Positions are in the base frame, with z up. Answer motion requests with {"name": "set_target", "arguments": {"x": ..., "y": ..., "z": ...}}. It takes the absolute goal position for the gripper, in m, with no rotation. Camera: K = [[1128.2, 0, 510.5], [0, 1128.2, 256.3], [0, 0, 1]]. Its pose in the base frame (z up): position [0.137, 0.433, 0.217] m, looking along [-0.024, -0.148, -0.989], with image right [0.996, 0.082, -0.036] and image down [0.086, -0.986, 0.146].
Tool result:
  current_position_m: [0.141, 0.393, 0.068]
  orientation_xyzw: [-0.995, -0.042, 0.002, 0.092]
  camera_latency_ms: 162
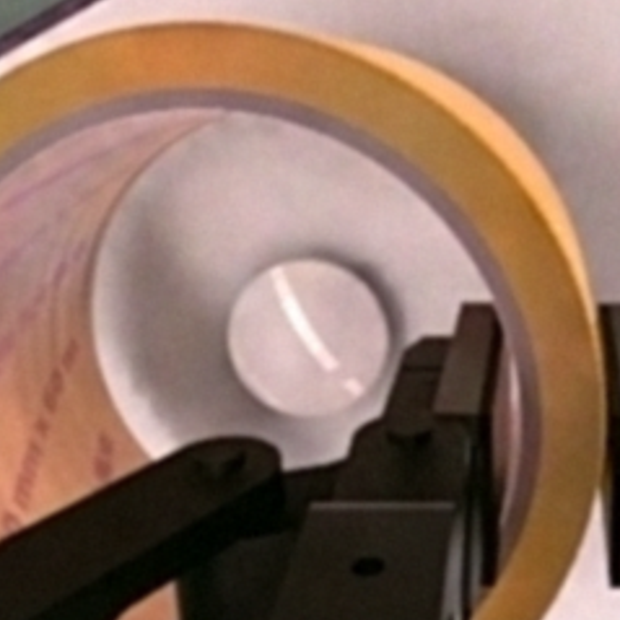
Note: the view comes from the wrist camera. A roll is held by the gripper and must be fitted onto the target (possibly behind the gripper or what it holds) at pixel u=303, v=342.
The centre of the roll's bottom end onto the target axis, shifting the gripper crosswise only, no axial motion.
{"name": "set_target", "arguments": {"x": 0.138, "y": 0.387, "z": 0.068}}
